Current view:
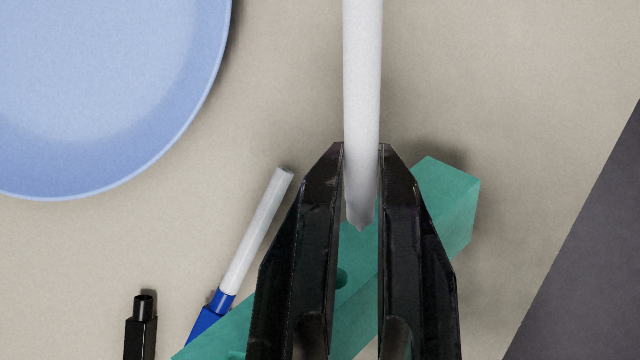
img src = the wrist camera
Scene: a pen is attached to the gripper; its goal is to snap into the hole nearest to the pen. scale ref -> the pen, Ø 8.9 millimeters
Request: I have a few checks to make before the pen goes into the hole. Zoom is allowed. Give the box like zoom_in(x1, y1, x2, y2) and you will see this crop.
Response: zoom_in(260, 130, 490, 360)
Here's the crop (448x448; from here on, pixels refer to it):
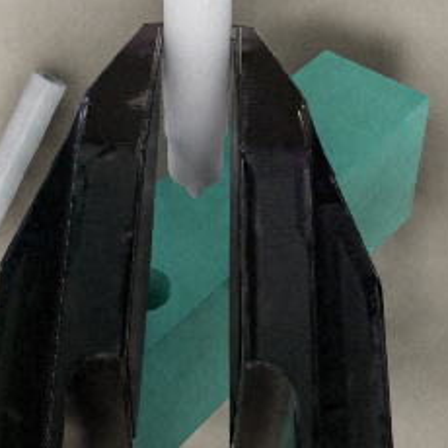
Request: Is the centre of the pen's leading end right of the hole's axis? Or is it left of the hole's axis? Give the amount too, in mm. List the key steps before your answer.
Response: Leading end at (195, 195), hole at (142, 288)
Gap along the axis ≈ 20.6 mm
Pushed straight in, it lands at (195, 288)
Its miss has a component of 52.9 px right
Scale that way ≈ 6.2 px/mm
Offset = 52.9 / 6.2 = 8.5 mm
=> 8.5 mm right
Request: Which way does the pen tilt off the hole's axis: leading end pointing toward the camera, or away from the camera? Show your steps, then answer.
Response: Leading end at (195, 195)
30 mm back along its center line: (197, 41)
If it were straight, that would be at (196, 32)
The difference has a component of 9.1 px toward the camera
At about 4.38 px/mm, that's 9.1 / 4.38 = 2.1 mm
Its tail end leans asin(2.1 / 30) = 4° that way, so its leading end points away from the camera
=> away
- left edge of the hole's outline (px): (112, 288)
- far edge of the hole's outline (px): (142, 266)
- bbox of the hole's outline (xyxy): [112, 266, 172, 311]
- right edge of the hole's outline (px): (172, 288)
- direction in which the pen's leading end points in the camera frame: [0.04, 0.74, 0.67]
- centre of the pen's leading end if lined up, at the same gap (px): (138, 196)
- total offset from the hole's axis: 8.5 mm
